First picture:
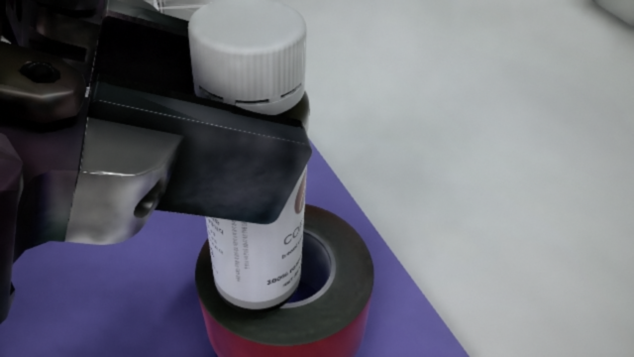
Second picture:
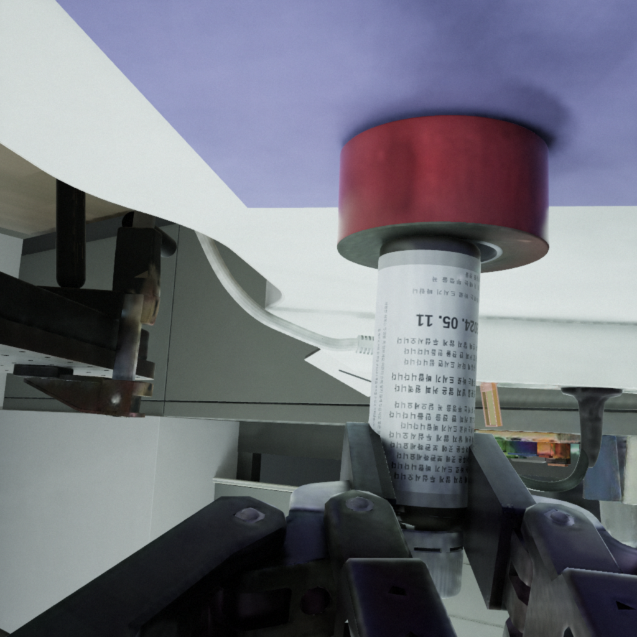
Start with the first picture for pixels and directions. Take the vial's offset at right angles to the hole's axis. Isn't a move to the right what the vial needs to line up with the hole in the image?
Yes

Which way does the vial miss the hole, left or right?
left

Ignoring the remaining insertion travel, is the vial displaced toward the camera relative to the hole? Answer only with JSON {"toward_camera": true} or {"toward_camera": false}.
{"toward_camera": true}
